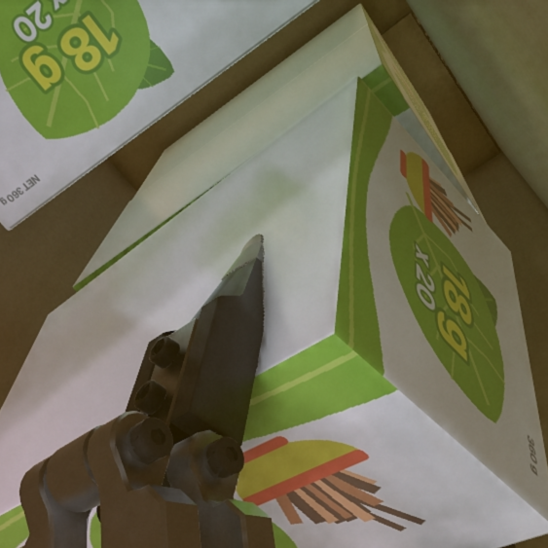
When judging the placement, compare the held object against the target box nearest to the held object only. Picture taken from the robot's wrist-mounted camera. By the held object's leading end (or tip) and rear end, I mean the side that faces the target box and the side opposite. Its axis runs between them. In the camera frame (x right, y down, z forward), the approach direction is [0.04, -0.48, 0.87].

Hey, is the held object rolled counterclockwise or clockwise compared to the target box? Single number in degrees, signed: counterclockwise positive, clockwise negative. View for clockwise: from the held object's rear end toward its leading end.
+5.2
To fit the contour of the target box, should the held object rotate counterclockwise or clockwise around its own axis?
clockwise
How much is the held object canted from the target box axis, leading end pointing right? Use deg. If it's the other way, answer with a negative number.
+1.6
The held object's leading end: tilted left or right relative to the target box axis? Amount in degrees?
1.6° right
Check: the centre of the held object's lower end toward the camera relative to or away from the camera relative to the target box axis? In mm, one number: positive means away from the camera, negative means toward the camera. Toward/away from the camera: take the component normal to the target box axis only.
-6.6
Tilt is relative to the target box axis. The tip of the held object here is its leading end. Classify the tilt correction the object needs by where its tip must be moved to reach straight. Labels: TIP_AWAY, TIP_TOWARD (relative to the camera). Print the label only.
TIP_AWAY
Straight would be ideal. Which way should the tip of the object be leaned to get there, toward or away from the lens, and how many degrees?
Away from the lens, 15.3°
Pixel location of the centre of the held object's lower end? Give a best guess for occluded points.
(259, 284)
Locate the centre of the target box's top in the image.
(274, 262)
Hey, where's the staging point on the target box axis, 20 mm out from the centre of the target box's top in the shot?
(271, 287)
